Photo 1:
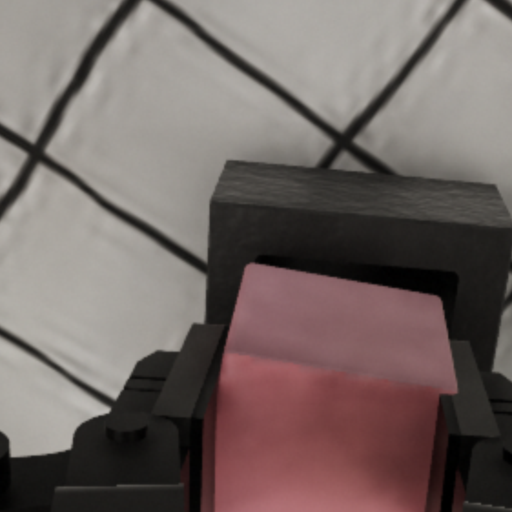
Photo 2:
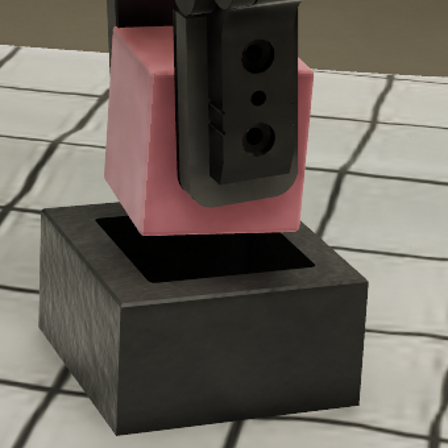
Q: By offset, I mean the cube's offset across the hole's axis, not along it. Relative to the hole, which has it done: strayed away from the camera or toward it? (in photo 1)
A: toward
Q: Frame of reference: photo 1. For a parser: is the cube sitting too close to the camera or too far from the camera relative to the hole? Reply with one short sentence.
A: It is too close to the camera.
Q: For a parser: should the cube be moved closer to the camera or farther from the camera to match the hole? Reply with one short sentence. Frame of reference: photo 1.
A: It should be moved farther from the camera.
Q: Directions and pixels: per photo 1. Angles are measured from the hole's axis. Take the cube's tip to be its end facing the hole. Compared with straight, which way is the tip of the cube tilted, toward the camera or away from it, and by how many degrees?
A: Toward the camera, 2°
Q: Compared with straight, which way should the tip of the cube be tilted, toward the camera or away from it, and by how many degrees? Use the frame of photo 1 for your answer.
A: Away from the camera, 2°
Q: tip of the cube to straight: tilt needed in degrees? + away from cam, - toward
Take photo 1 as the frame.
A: +2°
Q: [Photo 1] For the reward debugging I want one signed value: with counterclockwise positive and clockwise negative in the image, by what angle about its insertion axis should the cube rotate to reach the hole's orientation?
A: 5°
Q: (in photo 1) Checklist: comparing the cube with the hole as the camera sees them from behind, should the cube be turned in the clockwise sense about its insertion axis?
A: No
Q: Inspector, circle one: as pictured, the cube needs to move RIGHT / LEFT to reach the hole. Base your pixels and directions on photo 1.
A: Right
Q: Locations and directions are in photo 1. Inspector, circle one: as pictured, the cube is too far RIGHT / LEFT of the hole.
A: Left
